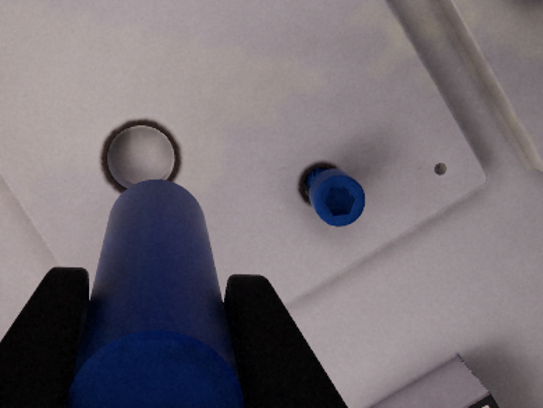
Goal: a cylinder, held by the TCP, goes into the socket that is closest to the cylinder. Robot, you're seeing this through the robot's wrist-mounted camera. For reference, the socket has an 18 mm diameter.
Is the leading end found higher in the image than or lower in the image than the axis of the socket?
Higher

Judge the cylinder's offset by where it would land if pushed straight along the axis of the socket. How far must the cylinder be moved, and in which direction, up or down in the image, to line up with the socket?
4.8 mm down

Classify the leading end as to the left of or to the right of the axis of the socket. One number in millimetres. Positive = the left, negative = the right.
-4.4

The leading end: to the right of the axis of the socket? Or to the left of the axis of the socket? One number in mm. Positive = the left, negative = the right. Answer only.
-4.4

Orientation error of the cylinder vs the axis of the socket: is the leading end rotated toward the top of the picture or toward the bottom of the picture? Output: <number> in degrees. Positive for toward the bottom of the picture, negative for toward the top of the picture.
-1

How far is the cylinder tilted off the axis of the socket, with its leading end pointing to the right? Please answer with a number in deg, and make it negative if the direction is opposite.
0

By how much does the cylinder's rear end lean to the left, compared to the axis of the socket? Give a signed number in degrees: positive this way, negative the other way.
0

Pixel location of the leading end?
(157, 227)

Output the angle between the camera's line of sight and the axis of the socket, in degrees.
12

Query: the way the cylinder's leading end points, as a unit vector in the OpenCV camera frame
[-0.03, -0.11, 0.99]

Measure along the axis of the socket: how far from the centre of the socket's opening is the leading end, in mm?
Hard to tell from nearly end-on: probably 66 to 85 mm. A side view would settle it.

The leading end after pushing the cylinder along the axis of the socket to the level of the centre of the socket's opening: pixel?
(157, 141)
